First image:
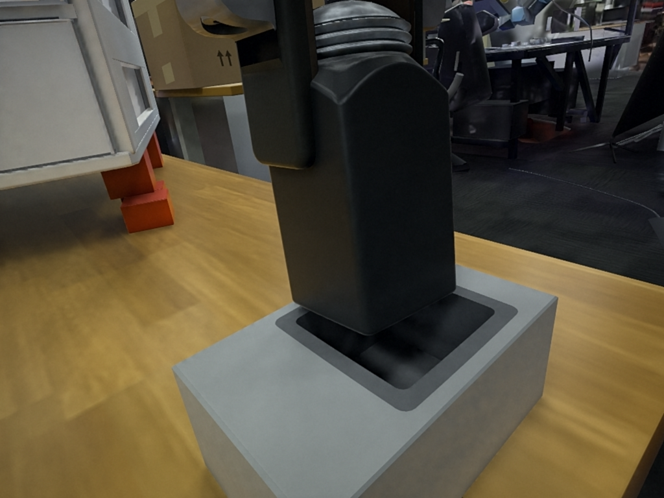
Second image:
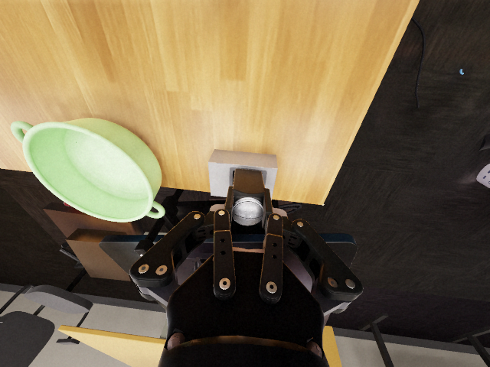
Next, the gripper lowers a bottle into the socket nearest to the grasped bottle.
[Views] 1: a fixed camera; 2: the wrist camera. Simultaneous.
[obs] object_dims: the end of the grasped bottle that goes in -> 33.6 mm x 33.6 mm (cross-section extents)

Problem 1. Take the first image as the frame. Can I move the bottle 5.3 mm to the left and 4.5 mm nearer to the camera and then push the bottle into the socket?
No. That move goes the wrong way. Tilt the bottle's back end 2° to the right and 9° nearer to the camera, pivoting on its leading end. Twist it 3° anticlockwise, as seen from its back end. Move the bottle 5.3 mm to the right and 4.5 mm nearer to the camera. Then guide it straight in.
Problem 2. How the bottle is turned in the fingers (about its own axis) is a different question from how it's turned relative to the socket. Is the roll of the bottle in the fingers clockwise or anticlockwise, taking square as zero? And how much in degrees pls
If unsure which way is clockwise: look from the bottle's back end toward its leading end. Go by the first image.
2° clockwise
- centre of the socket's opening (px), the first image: (392, 316)
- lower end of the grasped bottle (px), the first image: (372, 296)
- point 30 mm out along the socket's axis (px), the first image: (388, 210)
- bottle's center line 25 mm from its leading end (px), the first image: (362, 207)
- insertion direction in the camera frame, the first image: [0.10, 0.90, 0.42]
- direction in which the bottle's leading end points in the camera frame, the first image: [0.13, 0.95, 0.27]
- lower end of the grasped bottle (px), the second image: (246, 181)
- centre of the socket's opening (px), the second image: (247, 183)
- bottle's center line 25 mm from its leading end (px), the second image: (247, 191)
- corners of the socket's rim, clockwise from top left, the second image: (232, 170), (263, 173), (260, 196), (232, 193)
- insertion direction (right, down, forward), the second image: [0.09, -0.60, 0.80]
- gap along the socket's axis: 3.5 mm
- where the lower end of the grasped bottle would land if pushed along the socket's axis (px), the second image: (247, 179)
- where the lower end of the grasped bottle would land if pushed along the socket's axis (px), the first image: (372, 307)
